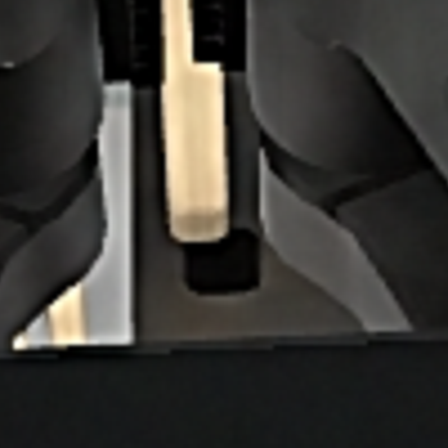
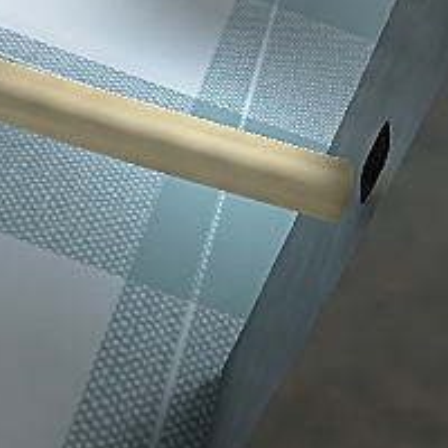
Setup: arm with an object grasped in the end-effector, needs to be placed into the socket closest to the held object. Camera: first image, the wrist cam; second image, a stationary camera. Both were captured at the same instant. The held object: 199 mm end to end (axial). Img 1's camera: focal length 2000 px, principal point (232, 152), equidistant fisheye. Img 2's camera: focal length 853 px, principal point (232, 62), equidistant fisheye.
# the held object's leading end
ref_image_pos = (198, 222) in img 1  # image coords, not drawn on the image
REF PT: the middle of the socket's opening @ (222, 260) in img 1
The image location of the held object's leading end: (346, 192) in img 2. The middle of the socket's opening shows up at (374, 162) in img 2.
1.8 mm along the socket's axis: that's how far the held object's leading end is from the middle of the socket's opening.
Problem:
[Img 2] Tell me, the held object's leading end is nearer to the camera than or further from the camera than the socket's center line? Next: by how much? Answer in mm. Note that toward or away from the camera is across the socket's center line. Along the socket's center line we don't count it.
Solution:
nearer, 0.1 mm

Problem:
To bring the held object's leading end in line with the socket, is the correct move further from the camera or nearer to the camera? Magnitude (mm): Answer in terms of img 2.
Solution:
further, 0.1 mm

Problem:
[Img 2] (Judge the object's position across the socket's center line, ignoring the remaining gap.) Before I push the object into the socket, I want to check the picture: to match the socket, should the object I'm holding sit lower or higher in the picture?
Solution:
higher

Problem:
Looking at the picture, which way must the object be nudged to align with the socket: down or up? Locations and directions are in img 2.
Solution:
Up

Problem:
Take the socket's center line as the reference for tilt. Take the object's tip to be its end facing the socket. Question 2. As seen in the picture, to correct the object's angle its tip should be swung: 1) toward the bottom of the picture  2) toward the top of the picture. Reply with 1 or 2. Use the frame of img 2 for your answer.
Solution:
1

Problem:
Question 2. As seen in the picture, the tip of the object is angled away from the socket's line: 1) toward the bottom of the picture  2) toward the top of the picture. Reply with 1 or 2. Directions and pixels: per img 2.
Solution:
2
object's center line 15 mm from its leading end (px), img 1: (193, 119)
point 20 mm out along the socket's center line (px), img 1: (221, 132)
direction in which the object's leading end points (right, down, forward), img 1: [0.02, 0.66, 0.75]
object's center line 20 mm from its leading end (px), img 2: (161, 139)
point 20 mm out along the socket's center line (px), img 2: (194, 98)
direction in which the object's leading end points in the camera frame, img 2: [0.96, 0.28, 0.01]
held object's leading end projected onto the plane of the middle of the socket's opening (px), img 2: (362, 198)
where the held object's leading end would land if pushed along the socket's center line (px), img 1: (199, 233)
